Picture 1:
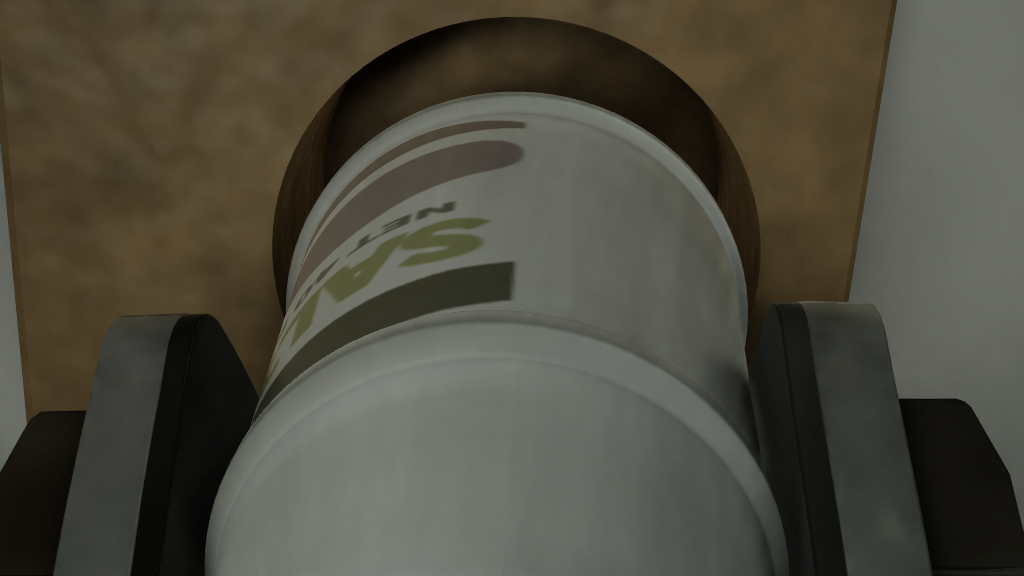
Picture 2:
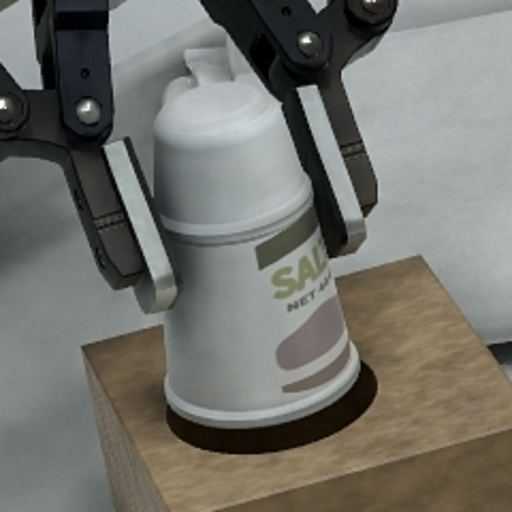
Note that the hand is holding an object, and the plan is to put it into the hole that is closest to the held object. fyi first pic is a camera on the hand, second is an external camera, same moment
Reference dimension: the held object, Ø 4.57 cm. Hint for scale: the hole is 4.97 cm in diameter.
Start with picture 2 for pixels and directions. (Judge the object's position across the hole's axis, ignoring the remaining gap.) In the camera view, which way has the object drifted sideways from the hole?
To the left
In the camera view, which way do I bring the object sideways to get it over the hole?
To the right
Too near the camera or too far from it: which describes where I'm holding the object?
Too far from it.
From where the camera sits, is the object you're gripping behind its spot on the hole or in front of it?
Behind
